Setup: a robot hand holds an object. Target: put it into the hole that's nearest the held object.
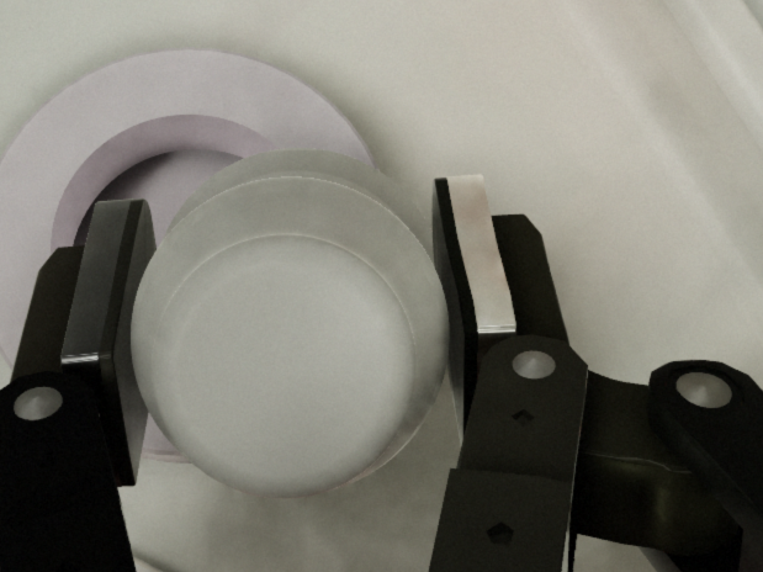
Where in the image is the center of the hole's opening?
(187, 242)
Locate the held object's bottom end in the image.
(299, 293)
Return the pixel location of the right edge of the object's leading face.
(444, 295)
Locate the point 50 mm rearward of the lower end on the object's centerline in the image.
(289, 343)
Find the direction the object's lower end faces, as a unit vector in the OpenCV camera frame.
[-0.04, -0.03, 1.00]
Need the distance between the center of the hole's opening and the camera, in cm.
23.6 cm
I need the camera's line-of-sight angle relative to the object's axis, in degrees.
7°
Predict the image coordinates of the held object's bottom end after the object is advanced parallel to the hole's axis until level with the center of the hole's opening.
(297, 314)
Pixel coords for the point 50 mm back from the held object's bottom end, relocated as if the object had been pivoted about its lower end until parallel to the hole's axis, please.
(306, 221)
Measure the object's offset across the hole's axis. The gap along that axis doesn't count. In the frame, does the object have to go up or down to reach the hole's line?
It has to go up in the frame.
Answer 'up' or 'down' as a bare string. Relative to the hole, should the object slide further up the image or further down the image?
up
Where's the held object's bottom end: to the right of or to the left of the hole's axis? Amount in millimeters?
right, 19.0 mm
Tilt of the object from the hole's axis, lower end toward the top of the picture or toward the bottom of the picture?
up
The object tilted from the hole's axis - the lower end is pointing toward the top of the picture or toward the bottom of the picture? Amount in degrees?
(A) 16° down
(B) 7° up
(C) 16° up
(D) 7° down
C
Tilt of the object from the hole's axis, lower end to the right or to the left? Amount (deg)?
right, 2°
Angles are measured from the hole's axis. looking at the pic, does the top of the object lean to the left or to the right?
left
